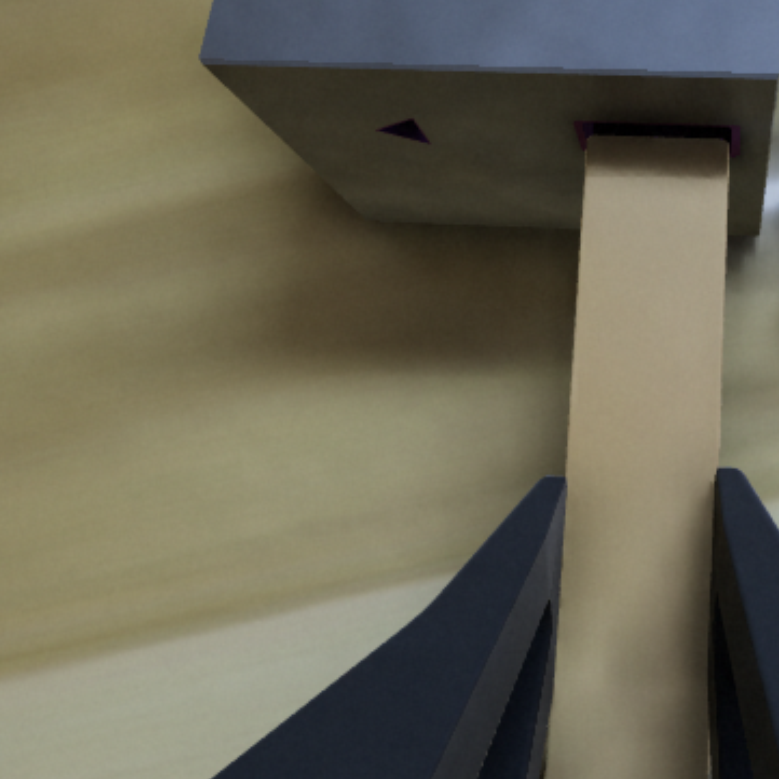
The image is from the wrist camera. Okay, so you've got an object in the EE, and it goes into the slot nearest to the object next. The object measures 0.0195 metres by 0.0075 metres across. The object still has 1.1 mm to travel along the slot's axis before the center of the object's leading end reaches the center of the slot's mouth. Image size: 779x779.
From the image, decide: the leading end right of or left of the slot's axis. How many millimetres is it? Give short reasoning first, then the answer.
Leading end at (658, 145), slot at (658, 139)
Gap along the axis ≈ 1.1 mm
Pushed straight in, it lands at (659, 138)
Its miss has a component of 1.4 px right
Scale that way ≈ 7.12 px/mm
Offset = 1.4 / 7.12 = 0.2 mm
So: right, 0.2 mm

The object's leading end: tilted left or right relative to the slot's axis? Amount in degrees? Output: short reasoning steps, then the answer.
Leading end at (658, 145)
50 mm back along its center line: (640, 512)
If it were straight, that would be at (631, 512)
The difference has a component of 9.8 px right
At about 7.91 px/mm, that's 9.8 / 7.91 = 1.2 mm
Its back end leans asin(1.2 / 50) = 1° that way, so its leading end points left
So: left, 1°

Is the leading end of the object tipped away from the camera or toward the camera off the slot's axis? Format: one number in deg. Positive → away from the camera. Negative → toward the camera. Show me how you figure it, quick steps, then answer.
If it were straight, the object would be seen about 64° from end-on
It's seen about 69° from end-on
Its back end leans 69 - 64 = 5° away from the camera, so its leading end points toward the camera
So: -5
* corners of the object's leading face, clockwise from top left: (586, 133), (729, 137), (727, 157), (592, 152)
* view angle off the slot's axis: 63°
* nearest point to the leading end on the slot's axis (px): (657, 146)
